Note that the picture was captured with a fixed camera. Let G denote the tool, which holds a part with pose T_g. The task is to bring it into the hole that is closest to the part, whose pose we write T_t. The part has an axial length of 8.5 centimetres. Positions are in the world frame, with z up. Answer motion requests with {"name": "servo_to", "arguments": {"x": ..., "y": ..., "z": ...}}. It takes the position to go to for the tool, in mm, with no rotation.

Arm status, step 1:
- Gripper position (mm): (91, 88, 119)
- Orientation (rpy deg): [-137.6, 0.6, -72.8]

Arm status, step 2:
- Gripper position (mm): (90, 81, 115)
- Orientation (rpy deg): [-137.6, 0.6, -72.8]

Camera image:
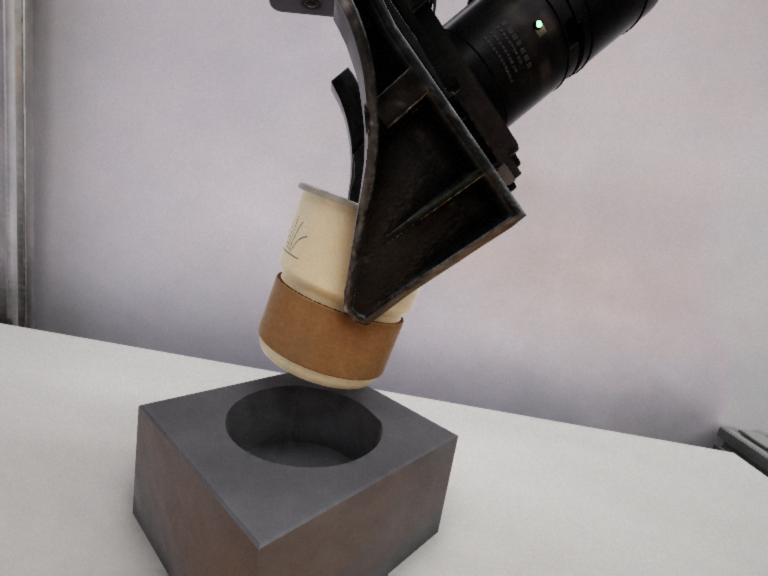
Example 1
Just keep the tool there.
{"name": "servo_to", "arguments": {"x": 90, "y": 81, "z": 115}}

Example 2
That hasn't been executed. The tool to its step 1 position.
{"name": "servo_to", "arguments": {"x": 91, "y": 88, "z": 119}}

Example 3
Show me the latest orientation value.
[-137.6, 0.6, -72.8]
